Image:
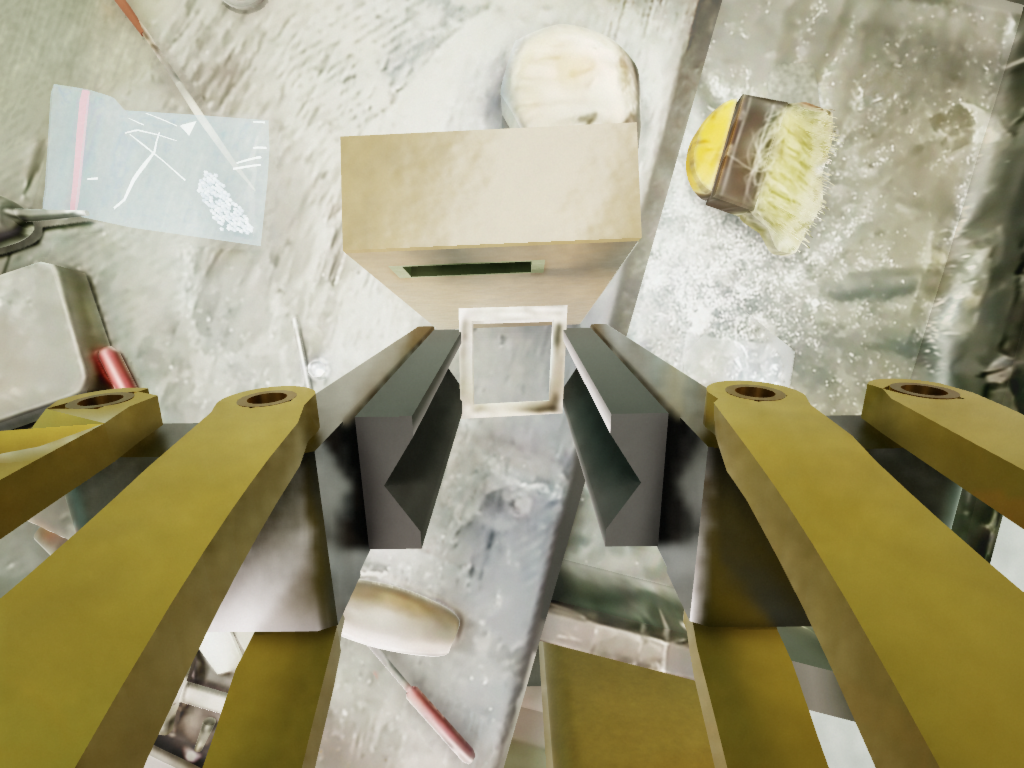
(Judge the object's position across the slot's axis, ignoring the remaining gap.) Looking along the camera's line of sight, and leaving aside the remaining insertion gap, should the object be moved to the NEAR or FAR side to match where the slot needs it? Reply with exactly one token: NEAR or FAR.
NEAR
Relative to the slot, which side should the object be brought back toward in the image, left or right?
Left
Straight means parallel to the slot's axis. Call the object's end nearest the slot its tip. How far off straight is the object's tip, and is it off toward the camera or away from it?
1.8°, toward the camera
